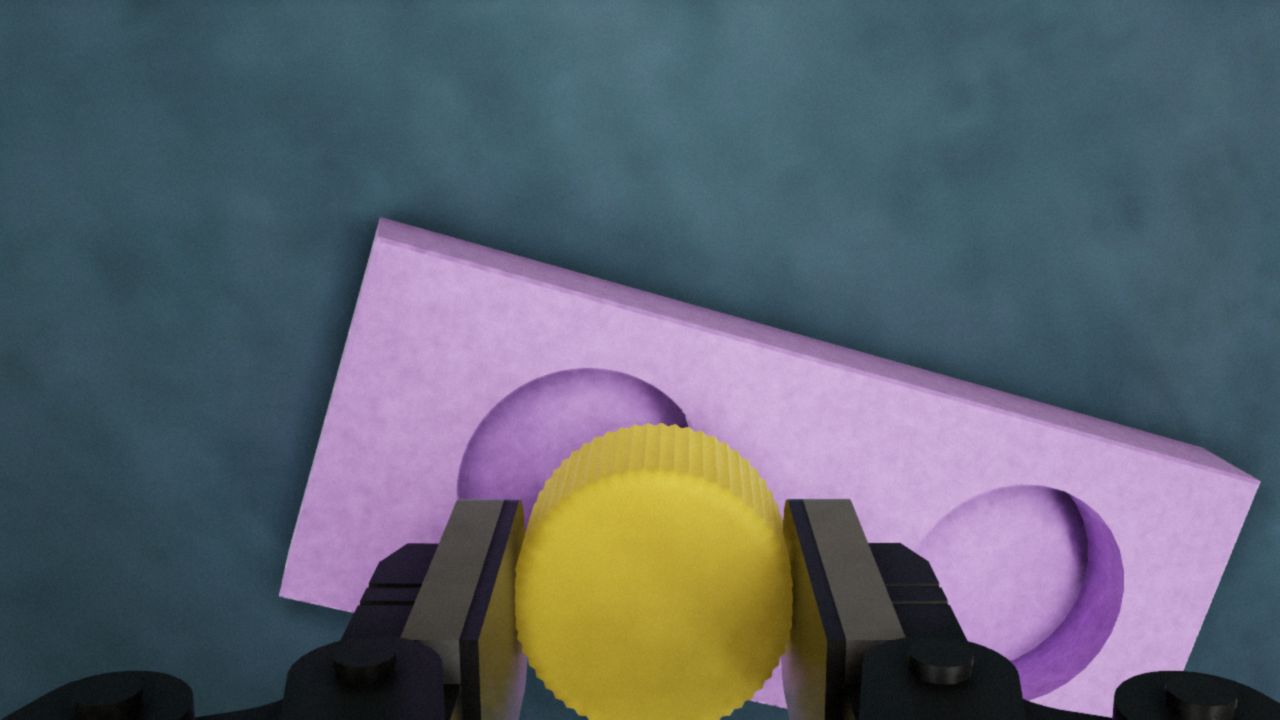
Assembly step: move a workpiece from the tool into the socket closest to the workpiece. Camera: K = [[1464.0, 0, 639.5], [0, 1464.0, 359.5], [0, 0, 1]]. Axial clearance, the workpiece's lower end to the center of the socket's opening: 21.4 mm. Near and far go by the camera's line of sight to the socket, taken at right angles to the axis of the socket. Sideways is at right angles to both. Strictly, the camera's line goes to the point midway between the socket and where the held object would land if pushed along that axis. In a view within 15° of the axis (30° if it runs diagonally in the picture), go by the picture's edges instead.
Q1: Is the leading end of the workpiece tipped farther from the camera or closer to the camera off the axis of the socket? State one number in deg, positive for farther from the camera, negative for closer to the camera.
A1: 5
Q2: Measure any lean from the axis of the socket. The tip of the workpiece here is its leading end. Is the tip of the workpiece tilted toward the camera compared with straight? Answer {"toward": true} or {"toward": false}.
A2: {"toward": false}
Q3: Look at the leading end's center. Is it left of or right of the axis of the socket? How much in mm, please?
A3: 5.5 mm right
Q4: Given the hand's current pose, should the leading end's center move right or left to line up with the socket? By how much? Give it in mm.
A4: 5.5 mm left
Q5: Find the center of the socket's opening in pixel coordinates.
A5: x=584, y=490
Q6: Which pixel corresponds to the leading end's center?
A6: x=656, y=547
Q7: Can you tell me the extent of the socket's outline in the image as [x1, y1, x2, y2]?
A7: [456, 368, 708, 608]
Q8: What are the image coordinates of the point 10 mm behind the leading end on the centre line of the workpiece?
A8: x=654, y=578
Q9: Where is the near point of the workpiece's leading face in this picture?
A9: x=611, y=429
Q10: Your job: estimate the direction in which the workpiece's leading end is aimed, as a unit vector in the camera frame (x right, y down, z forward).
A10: [0.03, -0.21, 0.98]
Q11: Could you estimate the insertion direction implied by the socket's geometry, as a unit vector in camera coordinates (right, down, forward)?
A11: [-0.15, -0.24, 0.96]
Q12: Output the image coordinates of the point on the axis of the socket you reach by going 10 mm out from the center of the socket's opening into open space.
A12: x=593, y=518
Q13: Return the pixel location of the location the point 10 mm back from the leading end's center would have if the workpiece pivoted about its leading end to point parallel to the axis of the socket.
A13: x=671, y=581
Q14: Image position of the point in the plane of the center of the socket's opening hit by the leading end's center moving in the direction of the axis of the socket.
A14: x=629, y=486
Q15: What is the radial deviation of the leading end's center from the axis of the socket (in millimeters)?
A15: 5.8
